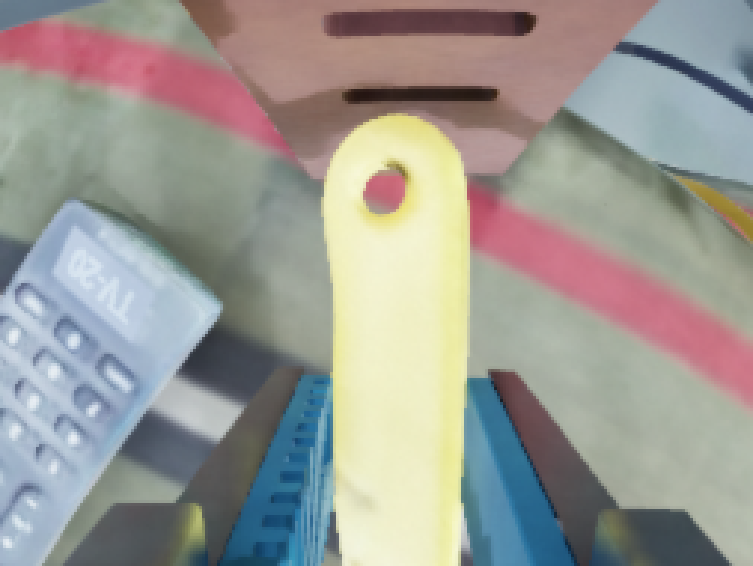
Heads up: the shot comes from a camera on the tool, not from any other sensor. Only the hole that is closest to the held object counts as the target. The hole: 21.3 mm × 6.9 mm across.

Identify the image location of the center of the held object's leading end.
(393, 116)
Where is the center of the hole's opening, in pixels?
(420, 94)
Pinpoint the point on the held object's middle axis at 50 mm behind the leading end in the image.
(400, 497)
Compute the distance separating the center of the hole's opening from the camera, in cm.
10.0 cm
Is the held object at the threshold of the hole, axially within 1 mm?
no
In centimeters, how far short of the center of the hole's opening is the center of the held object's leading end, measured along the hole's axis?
0.55 cm
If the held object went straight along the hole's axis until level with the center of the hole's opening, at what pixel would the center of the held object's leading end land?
(392, 77)
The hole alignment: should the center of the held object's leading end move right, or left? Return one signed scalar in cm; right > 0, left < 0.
0.36
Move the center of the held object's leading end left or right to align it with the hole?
right
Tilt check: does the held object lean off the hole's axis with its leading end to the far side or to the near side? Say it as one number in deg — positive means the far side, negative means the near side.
-1
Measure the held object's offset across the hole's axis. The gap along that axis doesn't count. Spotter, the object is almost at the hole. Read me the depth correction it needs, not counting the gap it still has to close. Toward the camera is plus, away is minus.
-8.1 mm
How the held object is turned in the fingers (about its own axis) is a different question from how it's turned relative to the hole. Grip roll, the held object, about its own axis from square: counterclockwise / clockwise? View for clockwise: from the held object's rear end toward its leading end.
counterclockwise
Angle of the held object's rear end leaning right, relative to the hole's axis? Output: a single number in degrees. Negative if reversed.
-1
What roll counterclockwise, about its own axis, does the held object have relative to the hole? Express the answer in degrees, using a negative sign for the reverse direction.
22
